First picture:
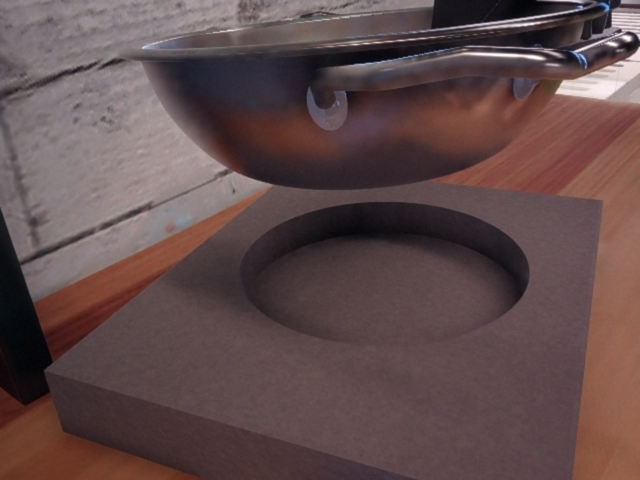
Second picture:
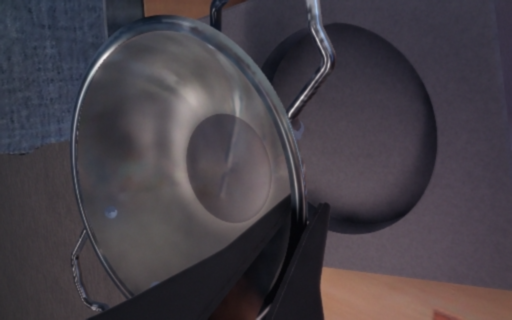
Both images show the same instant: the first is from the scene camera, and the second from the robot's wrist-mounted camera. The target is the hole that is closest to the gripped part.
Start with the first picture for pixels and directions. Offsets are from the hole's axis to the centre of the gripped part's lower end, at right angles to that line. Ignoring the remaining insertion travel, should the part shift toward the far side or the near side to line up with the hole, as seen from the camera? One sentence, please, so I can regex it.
It should shift toward the far side.
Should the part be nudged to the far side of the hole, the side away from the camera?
Yes
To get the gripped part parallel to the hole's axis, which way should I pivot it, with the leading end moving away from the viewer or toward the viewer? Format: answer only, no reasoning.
away
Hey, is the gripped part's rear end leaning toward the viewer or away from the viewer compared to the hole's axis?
away
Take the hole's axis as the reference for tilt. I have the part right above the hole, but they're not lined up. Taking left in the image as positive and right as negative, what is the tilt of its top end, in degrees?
2°
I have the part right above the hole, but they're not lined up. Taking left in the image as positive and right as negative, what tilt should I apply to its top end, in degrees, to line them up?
-2°
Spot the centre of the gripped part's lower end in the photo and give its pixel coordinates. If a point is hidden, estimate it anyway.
[363, 161]
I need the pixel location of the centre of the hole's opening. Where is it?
[381, 259]
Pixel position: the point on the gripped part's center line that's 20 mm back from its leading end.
[358, 70]
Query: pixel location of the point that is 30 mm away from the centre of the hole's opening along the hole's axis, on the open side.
[380, 157]
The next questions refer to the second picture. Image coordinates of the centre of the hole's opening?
[330, 133]
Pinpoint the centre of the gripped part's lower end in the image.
[227, 167]
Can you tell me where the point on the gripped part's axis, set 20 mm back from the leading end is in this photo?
[186, 179]
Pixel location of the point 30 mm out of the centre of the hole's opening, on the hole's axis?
[281, 151]
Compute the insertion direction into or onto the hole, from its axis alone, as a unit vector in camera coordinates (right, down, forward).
[0.65, -0.24, 0.72]
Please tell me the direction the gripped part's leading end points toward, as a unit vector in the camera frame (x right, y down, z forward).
[0.60, -0.17, 0.78]
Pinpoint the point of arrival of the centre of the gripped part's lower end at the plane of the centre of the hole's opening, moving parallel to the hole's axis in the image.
[290, 144]
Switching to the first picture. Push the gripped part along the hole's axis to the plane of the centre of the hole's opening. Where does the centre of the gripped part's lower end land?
[367, 297]
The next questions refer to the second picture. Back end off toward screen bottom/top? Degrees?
Toward screen top, 3°
